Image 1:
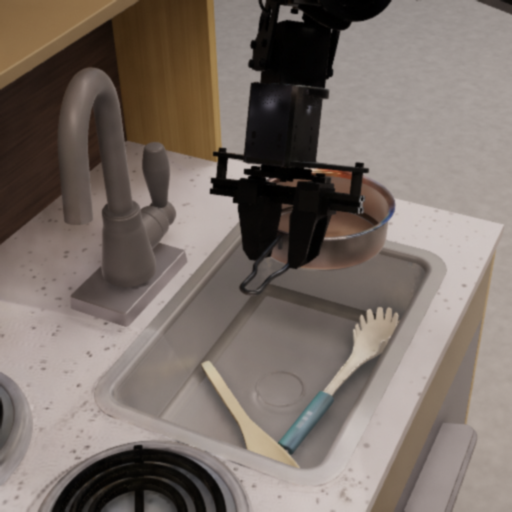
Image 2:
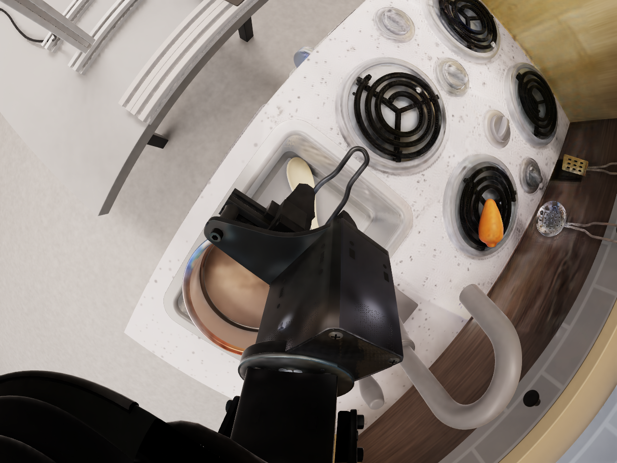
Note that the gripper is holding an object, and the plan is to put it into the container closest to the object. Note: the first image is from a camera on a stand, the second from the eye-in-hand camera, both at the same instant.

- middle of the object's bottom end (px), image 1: [320, 238]
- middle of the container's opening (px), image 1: [282, 323]
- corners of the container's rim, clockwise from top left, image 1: [257, 215], [434, 261], [317, 476], [102, 396]
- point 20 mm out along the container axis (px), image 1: [281, 303]
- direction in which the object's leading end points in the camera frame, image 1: [0.01, 0.85, 0.53]
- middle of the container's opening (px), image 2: [286, 266]
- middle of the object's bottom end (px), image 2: [258, 280]
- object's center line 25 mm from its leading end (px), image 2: [255, 297]
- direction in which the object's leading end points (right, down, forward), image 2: [-0.09, -0.26, 0.96]
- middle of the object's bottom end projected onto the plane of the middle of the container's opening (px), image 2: [263, 251]
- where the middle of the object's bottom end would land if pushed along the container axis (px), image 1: [318, 333]

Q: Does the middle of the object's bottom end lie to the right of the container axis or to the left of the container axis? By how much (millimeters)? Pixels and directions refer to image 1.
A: right, 27.2 mm

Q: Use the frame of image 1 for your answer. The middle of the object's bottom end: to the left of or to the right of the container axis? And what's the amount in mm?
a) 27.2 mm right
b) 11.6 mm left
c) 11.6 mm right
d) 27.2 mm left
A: a

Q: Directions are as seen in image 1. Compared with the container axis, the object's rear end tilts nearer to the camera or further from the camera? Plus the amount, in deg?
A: further, 4.9°

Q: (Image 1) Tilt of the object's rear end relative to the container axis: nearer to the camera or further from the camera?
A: further

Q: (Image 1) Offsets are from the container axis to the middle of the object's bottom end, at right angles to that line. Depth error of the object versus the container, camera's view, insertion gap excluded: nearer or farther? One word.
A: nearer

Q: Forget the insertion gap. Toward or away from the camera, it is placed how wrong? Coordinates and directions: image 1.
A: Too much toward the camera

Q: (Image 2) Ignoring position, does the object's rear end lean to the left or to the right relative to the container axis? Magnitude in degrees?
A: left, 1.4°

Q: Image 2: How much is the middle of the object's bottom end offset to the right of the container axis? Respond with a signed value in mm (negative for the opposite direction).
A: -24.5

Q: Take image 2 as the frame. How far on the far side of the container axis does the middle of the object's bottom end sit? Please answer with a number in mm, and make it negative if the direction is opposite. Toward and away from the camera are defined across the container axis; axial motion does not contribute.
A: -16.0

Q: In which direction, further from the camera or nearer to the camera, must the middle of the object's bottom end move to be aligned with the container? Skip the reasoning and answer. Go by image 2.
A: further
